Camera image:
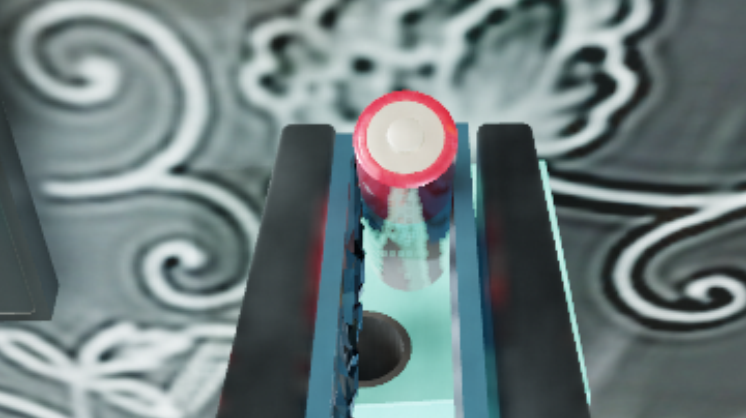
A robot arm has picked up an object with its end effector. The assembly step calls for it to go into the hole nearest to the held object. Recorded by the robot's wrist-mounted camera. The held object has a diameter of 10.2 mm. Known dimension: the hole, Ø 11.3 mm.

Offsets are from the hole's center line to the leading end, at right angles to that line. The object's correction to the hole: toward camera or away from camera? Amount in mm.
Away from camera, 1 mm.
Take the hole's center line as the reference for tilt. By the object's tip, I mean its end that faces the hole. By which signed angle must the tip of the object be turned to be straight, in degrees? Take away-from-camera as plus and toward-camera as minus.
-27°
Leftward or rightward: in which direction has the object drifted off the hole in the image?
Rightward
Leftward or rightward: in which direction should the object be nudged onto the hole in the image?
Leftward
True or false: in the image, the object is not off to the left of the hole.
True
